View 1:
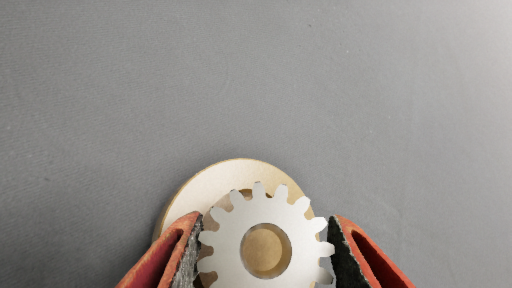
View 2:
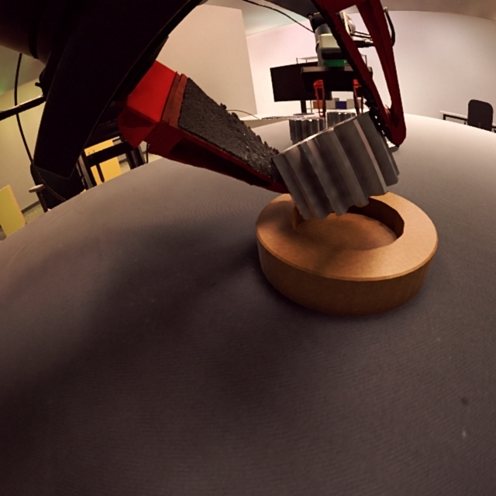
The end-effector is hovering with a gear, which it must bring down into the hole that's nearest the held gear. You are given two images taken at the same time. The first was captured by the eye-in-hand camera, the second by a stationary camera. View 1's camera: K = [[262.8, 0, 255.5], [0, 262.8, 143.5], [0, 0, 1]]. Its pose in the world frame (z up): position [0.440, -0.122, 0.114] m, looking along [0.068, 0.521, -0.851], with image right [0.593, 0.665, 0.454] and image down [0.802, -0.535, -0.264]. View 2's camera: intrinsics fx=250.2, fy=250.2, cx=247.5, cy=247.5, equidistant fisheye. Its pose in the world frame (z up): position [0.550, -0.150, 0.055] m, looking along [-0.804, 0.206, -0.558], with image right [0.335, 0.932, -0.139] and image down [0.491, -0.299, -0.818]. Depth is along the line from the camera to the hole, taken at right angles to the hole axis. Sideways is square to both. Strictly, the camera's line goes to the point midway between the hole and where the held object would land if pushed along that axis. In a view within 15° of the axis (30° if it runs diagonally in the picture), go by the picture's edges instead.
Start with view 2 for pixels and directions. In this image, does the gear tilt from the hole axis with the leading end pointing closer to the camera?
Yes

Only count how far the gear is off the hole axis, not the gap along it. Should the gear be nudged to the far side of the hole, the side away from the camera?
Yes
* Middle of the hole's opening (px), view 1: [250, 245]
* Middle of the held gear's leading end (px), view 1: [262, 249]
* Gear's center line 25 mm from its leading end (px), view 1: [265, 250]
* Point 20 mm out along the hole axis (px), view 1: [274, 248]
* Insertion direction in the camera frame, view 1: [-0.45, 0.26, 0.85]
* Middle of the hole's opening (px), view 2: [347, 216]
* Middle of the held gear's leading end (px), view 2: [349, 192]
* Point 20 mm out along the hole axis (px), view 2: [349, 168]
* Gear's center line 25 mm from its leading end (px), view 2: [320, 133]
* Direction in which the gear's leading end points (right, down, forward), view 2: [0.50, 0.82, 0.28]
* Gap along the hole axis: 10.6 mm
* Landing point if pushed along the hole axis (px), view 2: [347, 217]
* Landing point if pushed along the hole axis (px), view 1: [250, 247]

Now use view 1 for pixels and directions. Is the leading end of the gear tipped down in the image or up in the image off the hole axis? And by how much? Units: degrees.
0°
